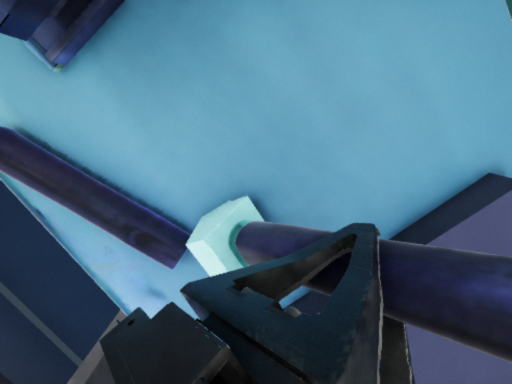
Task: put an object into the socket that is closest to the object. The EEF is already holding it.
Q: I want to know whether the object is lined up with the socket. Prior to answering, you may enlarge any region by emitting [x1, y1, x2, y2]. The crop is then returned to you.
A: [170, 130, 420, 380]
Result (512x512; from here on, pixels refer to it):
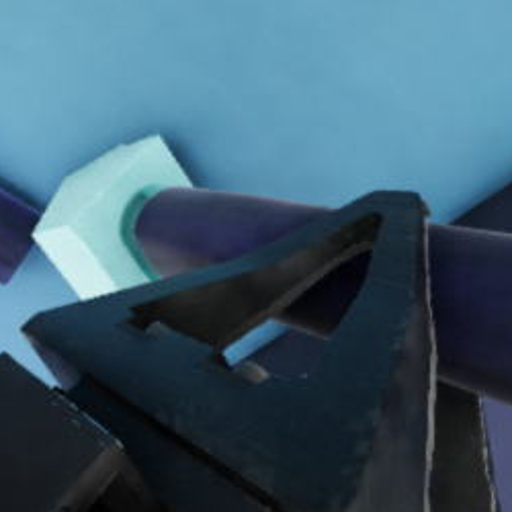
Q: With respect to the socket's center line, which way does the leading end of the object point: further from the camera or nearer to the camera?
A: Further
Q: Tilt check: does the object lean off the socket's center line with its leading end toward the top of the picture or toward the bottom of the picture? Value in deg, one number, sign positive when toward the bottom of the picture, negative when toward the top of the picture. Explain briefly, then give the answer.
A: Leading end at (171, 232)
50 mm back along its center line: (272, 257)
If it were straight, that would be at (283, 210)
The difference has a component of 43.8 px toward the bottom of the picture
At about 3.49 px/mm, that's 43.8 / 3.49 = 12.6 mm
Its tail end leans asin(12.6 / 50) = 15° that way, so its leading end points toward the top of the picture
Answer: -15
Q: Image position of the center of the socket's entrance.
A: (160, 234)
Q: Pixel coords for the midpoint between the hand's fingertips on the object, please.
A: (420, 265)
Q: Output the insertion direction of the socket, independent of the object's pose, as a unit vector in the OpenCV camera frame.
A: [-0.68, 0.27, 0.68]
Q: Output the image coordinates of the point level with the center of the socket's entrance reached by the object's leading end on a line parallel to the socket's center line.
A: (160, 234)
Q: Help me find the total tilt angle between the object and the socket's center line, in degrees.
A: 17
